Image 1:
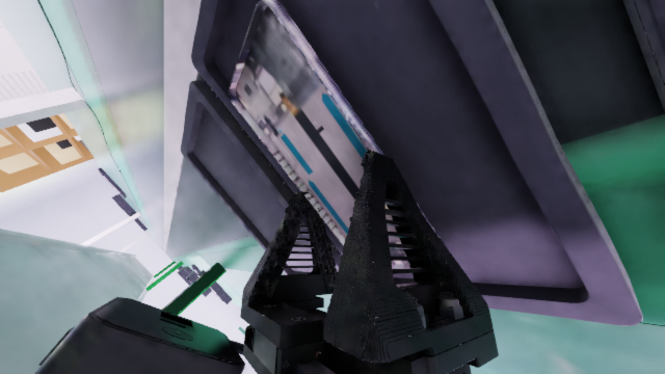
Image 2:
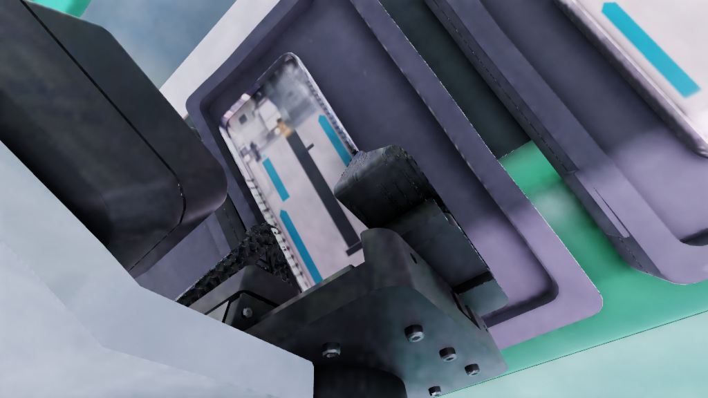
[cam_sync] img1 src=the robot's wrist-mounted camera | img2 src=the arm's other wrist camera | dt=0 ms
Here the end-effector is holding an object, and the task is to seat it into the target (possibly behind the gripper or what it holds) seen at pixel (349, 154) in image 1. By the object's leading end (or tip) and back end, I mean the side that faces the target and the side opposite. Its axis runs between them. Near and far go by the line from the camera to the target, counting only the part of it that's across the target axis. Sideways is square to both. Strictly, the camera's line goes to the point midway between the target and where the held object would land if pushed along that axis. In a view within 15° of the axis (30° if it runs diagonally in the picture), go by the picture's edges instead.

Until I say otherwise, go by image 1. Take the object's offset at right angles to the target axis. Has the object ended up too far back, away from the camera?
Yes

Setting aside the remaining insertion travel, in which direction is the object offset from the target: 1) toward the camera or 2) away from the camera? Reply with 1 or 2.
2
